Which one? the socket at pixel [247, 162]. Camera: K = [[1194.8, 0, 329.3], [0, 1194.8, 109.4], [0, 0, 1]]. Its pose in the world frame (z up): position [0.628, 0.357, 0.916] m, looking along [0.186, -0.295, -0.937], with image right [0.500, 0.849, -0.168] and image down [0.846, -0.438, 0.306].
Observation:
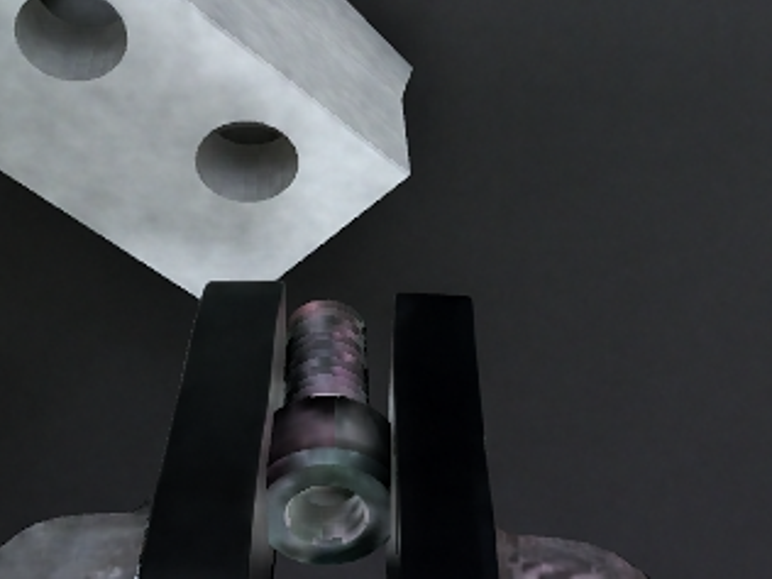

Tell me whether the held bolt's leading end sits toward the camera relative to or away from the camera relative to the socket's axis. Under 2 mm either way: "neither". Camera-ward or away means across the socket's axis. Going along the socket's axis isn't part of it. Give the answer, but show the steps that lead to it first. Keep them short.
Leading end at (325, 332), socket at (247, 162)
Gap along the axis ≈ 21.8 mm
Pushed straight in, it lands at (322, 190)
Its miss has a component of 26.8 px away from the camera
Scale that way ≈ 6.96 px/mm
Offset = 26.8 / 6.96 = 3.9 mm
=> Away
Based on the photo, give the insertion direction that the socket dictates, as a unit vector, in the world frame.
[-0.35, 0.00, -0.94]
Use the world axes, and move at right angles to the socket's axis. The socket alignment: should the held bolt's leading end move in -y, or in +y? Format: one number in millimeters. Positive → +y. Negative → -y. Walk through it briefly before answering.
Move right ≈ -8.5 mm, along [0.52, 0.83, -0.20]
Move away from the camera ≈ -3.9 mm, along [0.78, -0.56, -0.29]
y: -8.5 × 0.83 + -3.9 × -0.56 = -4.9 mm
=> -4.9
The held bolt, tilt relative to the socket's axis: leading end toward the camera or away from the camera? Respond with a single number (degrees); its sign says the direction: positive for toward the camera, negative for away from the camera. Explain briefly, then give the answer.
Leading end at (325, 332)
20 mm back along its center line: (326, 483)
If it were straight, that would be at (329, 506)
The difference has a component of 20.7 px toward the camera
At about 7.43 px/mm, that's 20.7 / 7.43 = 2.8 mm
Its rear end leans asin(2.8 / 20) = 8° that way, so its leading end points away from the camera
=> -8
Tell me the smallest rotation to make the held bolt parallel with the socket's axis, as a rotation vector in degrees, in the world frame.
[3, 7, -1]
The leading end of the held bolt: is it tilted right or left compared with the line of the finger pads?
Left
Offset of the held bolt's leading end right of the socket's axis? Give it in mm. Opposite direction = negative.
+8.5
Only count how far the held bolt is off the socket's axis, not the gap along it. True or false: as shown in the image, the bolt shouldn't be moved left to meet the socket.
False
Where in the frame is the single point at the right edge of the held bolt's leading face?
(365, 333)
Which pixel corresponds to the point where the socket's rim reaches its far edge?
(247, 202)
